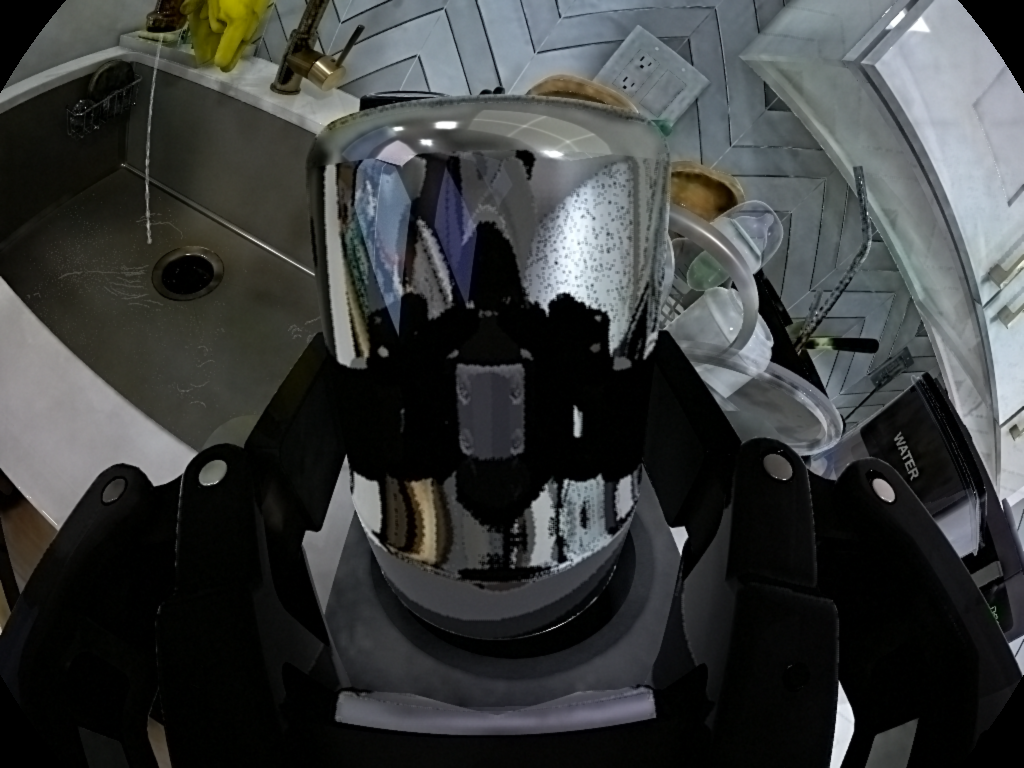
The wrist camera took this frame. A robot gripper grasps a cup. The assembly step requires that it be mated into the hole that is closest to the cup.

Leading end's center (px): (497, 526)
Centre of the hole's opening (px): (512, 543)
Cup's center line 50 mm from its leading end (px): (492, 370)
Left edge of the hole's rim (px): (391, 537)
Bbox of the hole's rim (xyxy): [388, 463, 635, 658]
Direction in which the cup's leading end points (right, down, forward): [0.00, 0.84, 0.54]
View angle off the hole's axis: 37 degrees
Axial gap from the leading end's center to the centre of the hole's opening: 7 mm
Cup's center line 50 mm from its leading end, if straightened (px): (498, 364)
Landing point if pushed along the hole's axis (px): (497, 541)
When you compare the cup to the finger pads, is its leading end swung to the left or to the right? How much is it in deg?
0 degrees
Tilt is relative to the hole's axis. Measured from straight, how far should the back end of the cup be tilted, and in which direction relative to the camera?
3°, away from the camera
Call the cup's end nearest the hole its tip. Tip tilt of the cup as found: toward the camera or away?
As found, the tip is tilted 3° away from the camera.
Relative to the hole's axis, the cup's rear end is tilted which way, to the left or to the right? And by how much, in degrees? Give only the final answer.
Left, 1 degree
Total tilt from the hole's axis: 3 degrees
